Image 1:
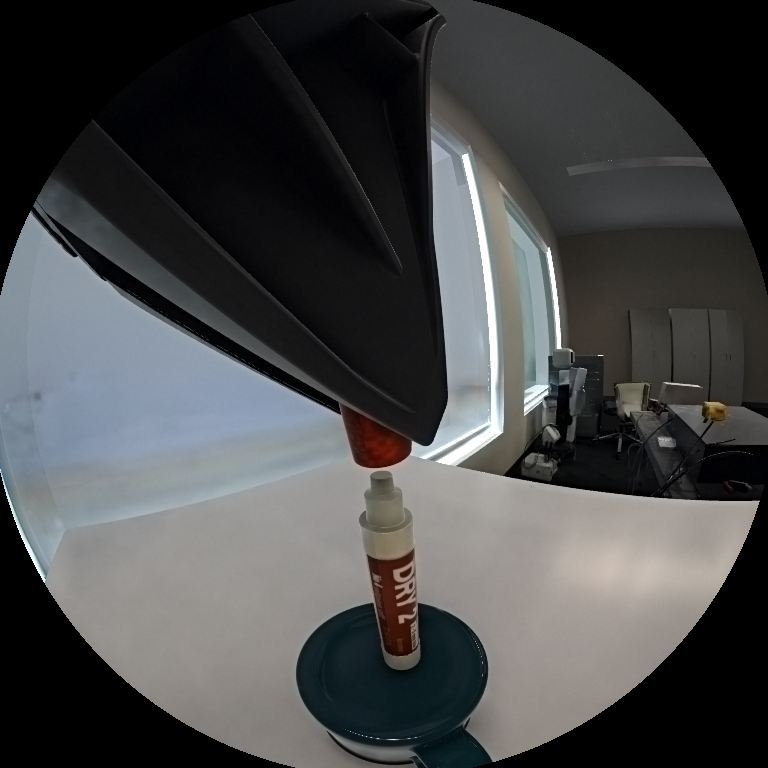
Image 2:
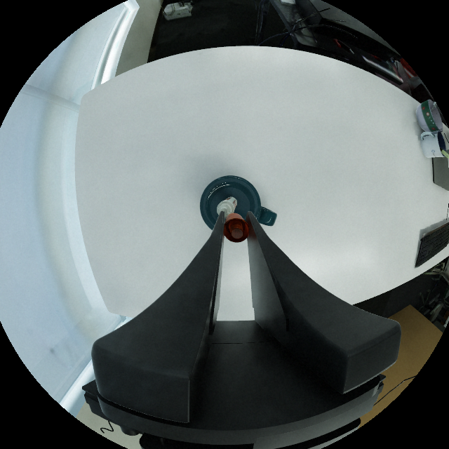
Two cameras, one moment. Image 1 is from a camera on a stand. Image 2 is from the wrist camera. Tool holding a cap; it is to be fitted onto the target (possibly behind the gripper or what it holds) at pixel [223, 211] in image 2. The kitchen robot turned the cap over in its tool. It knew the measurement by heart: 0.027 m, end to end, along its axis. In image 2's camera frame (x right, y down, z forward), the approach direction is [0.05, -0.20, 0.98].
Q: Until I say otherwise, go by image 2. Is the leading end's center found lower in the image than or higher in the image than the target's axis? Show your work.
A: Leading end at (234, 221), target at (223, 211)
Gap along the axis ≈ 11.0 mm
Pushed straight on, it lands at (234, 219)
Its miss has a component of 7.4 px down in the image
Scale that way ≈ 1.12 px/mm
Offset = 7.4 / 1.12 = 6.6 mm
So: Lower
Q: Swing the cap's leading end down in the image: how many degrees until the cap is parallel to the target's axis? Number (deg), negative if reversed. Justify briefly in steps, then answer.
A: Leading end at (234, 221)
20 mm back along its center line: (234, 230)
If it were straight, that would be at (234, 226)
The difference has a component of 4.1 px down in the image
At about 1.37 px/mm, that's 4.1 / 1.37 = 3.0 mm
Its rear end leans asin(3.0 / 20) = 9° that way, so its leading end points up in the image
So: +9
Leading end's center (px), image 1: (382, 453)
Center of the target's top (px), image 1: (381, 474)
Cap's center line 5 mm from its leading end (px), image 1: (379, 434)
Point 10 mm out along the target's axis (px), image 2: (223, 213)
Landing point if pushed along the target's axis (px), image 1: (385, 492)
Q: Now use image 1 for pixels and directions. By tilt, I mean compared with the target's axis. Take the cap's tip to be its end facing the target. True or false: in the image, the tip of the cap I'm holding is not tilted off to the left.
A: True
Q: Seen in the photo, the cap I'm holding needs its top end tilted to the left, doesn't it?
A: No
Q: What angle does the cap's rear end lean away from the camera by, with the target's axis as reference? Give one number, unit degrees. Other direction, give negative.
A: -6
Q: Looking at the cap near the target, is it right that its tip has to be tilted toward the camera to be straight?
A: Yes
